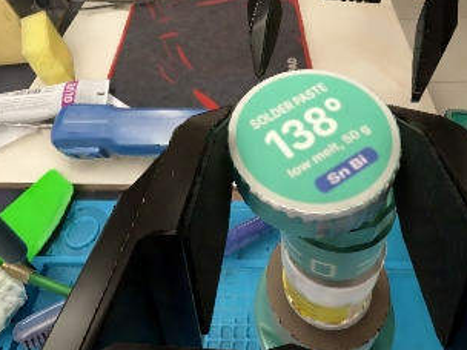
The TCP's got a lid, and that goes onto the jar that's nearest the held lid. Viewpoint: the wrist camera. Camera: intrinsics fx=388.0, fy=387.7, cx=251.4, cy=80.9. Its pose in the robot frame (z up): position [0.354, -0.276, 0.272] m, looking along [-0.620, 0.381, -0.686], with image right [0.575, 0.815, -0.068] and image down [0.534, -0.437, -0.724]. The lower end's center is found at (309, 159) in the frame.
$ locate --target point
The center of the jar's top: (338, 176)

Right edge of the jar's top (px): (399, 186)
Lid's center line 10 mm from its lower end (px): (311, 135)
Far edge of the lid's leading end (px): (318, 98)
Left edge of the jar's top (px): (280, 167)
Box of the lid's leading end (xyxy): [231, 98, 392, 238]
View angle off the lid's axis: 31°
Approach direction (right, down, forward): [0.07, 0.72, 0.69]
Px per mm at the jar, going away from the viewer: 3.1
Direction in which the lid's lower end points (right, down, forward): [0.07, 0.66, 0.74]
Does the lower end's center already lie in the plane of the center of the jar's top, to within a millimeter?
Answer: No
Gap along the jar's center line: 0.0162 m
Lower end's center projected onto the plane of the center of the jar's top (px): (307, 194)
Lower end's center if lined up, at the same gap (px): (343, 140)
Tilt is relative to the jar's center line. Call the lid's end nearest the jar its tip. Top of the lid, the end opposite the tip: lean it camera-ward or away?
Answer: Away
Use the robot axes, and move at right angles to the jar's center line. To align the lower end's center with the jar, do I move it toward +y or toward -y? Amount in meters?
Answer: +y, 0.0103 m
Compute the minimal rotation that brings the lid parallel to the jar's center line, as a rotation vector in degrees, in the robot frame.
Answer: [-3, -4, 0]
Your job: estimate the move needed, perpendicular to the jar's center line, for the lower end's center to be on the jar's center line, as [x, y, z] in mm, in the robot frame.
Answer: [1.0, 10.3, 0.0]
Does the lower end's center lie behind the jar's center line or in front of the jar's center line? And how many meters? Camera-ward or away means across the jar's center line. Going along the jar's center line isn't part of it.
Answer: In front, 0.0070 m
